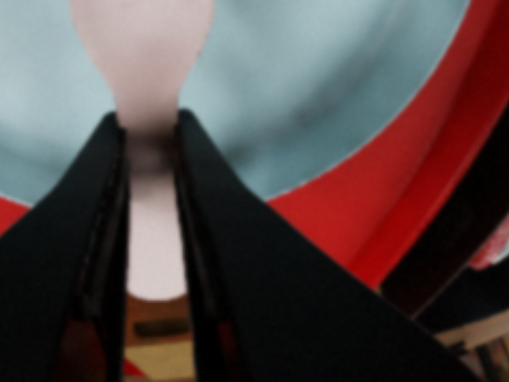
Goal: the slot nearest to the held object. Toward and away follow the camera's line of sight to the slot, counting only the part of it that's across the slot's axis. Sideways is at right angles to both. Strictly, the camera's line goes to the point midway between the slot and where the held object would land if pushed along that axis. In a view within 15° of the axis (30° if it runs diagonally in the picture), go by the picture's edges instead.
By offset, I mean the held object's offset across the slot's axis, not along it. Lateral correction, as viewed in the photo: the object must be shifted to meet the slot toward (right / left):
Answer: Left
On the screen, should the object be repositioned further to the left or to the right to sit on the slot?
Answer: It should be repositioned further to the left.
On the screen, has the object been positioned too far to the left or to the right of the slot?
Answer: It has been positioned too far to the right.
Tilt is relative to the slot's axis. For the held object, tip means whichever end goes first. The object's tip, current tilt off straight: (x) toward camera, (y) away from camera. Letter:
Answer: y
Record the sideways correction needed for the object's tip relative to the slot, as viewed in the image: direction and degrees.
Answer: Right, 10.6°
